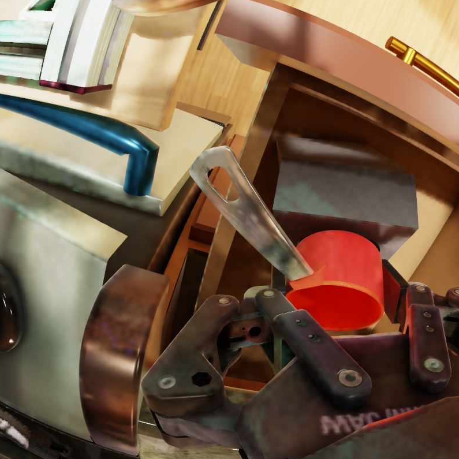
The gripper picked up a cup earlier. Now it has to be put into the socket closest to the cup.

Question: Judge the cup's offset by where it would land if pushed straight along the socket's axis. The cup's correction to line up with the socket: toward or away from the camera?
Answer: Away
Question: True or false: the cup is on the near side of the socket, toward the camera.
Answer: True
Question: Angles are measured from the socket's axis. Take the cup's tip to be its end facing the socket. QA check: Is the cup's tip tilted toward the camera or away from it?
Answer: The tip is tilted 18° away from the camera.
